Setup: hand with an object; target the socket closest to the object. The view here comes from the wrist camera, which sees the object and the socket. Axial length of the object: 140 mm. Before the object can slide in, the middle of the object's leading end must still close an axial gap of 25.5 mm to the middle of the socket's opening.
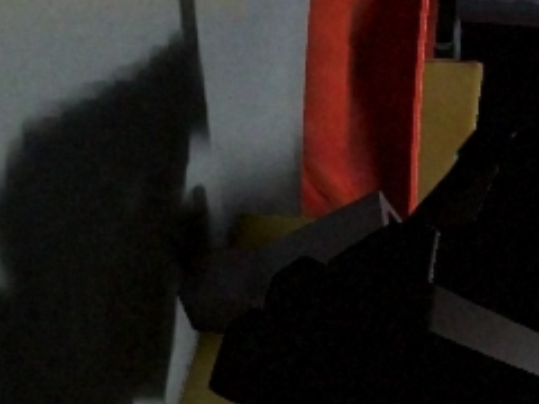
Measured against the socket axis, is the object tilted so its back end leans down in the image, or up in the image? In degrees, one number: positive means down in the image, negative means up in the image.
-12
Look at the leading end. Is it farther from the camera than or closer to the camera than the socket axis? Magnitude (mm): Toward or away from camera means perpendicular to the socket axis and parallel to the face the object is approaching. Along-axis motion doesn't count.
Unclear from this view: probably between 4.0 mm farther and 16.0 mm farther. I'd look again from closer, or from another side.
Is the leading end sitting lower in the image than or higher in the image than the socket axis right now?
higher
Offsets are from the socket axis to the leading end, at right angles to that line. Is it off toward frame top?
Yes
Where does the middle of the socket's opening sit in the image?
(395,227)
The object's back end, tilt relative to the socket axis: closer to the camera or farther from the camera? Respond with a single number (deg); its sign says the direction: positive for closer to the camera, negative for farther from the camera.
+24
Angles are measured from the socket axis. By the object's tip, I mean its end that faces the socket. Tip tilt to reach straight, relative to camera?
24° toward the camera.
